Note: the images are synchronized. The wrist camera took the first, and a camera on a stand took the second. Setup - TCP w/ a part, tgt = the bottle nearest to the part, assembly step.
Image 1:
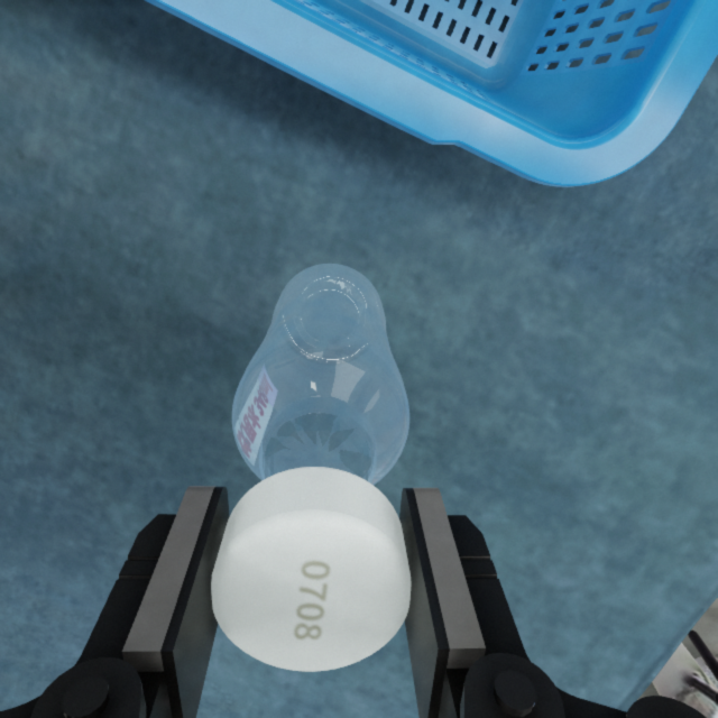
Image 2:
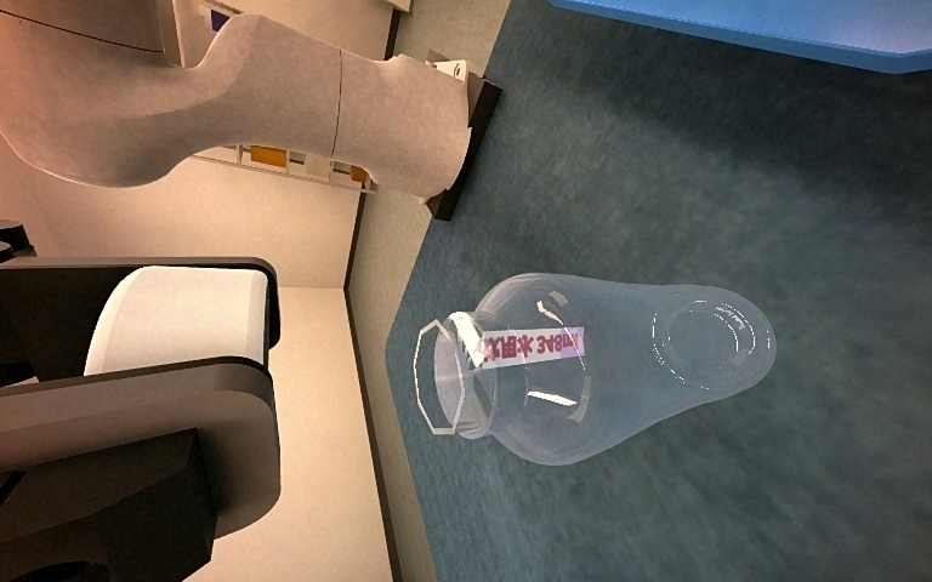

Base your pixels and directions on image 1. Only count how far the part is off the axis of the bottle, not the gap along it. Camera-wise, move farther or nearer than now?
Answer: Farther

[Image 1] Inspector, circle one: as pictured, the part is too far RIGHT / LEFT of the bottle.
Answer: Right

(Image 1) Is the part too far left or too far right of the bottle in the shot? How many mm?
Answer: Right, 1 mm
